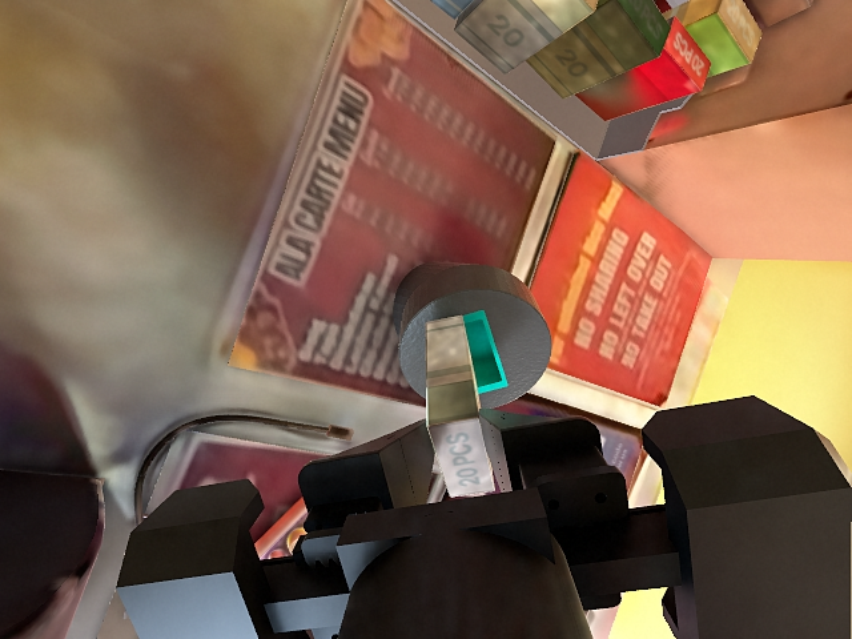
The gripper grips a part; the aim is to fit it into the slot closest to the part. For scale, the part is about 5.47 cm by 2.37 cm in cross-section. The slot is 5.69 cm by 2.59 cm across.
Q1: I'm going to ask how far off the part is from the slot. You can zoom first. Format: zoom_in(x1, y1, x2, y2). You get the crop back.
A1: zoom_in(330, 270, 590, 530)
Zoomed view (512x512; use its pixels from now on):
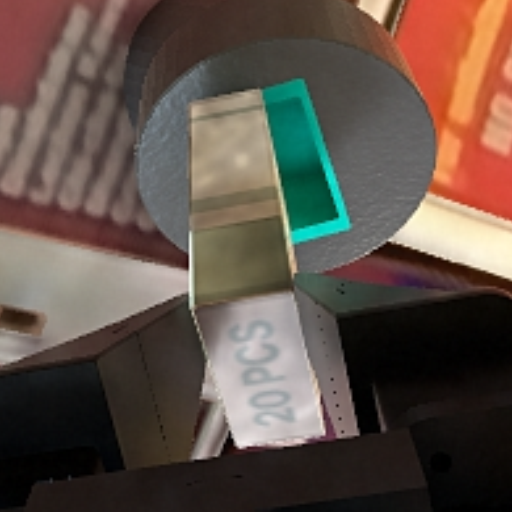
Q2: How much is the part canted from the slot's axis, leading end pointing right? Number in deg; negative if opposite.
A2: 0
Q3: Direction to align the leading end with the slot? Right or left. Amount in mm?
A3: 15.0 mm right
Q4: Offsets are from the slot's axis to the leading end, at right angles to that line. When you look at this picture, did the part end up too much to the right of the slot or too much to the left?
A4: left
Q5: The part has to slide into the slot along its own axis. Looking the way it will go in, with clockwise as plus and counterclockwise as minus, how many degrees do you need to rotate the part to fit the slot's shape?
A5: -7°
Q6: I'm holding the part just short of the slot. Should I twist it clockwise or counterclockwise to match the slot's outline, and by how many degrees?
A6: Counterclockwise, 7 degrees.
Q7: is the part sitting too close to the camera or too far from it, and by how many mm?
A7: too close to the camera, 14.1 mm
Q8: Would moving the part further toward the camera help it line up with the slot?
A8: No
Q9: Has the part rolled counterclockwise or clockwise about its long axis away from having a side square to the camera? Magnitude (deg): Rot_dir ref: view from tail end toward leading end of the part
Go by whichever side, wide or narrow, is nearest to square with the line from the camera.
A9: 6° counterclockwise
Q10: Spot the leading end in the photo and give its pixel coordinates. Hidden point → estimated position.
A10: [240, 162]
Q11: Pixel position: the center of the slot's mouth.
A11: [285, 169]
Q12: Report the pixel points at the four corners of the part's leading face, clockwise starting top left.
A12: [186, 102], [260, 87], [288, 216], [221, 228]
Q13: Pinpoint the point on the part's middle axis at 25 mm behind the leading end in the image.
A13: [245, 211]
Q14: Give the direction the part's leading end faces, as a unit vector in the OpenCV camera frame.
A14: [-0.01, -0.54, 0.84]
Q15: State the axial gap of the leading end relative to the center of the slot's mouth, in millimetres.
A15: 10.9
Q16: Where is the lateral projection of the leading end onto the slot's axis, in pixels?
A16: [288, 189]
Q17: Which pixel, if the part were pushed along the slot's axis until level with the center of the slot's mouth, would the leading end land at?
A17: [238, 143]
